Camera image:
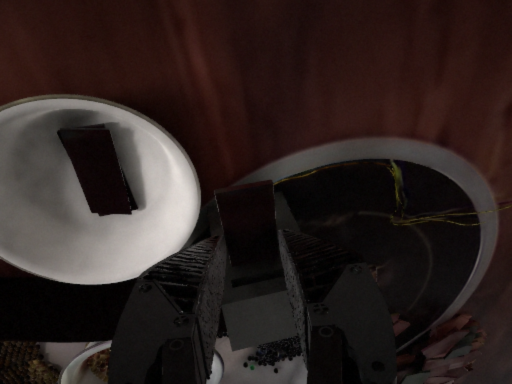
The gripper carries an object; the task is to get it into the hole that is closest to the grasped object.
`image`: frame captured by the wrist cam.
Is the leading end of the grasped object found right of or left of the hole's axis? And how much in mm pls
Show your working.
Leading end at [255, 261], hole at [258, 277]
Gap along the axis ≈ 2.7 mm
Pushed straight in, it lands at [255, 264]
Its miss has a component of 1.5 px left
Scale that way ≈ 1.89 px/mm
Offset = 1.5 / 1.89 = 0.8 mm
=> 0.8 mm left

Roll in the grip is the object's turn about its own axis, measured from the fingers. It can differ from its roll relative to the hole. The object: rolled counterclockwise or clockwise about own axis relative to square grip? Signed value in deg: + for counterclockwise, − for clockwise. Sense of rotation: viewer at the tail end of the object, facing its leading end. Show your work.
Across its leading end, its midline runs from [231, 265] to [278, 256]
Square in the fingers, that would run from [231, 263] to [279, 258]
So it's rolled about 7° counterclockwise
=> 7

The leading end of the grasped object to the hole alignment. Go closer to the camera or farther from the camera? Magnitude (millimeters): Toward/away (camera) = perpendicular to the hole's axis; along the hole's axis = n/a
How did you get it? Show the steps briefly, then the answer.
Leading end at [255, 261], hole at [258, 277]
Gap along the axis ≈ 2.7 mm
Pushed straight in, it lands at [255, 264]
Its miss has a component of 13.6 px farther from the camera
Scale that way ≈ 1.44 px/mm
Offset = 13.6 / 1.44 = 9.4 mm
=> 9.4 mm closer

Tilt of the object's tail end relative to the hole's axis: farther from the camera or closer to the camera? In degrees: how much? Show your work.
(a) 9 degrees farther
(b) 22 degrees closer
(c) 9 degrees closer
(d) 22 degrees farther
Leading end at [255, 261]
50 mm back along its center line: [245, 195]
If it were straight, that would be at [244, 184]
The difference has a component of 9.9 px closer to the camera
At about 1.28 px/mm, that's 9.9 / 1.28 = 7.7 mm
Its tail end leans asin(7.7 / 50) = 9° that way, so its leading end points farther from the camera
=> c

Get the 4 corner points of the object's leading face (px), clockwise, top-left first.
[231, 263], [278, 254], [279, 258], [231, 267]

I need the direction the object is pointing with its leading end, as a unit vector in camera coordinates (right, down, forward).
[0.08, 0.71, 0.70]

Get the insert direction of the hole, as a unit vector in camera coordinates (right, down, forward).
[0.09, 0.81, 0.58]
